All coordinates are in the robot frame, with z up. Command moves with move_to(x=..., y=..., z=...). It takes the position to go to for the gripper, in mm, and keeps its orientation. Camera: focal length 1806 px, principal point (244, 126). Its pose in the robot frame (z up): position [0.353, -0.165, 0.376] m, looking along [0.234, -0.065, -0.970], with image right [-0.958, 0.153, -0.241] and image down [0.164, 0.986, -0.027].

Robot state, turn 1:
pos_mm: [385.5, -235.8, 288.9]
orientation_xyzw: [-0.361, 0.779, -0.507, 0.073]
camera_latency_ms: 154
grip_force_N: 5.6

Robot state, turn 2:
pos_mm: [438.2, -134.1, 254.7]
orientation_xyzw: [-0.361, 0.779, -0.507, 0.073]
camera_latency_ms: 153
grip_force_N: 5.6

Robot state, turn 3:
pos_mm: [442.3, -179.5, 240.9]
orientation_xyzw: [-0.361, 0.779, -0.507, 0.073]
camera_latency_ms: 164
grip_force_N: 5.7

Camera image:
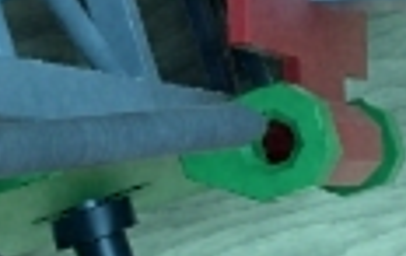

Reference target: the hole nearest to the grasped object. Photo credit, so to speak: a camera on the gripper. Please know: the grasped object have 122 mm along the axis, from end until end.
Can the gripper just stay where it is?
move_to(x=442.3, y=-179.5, z=240.9)
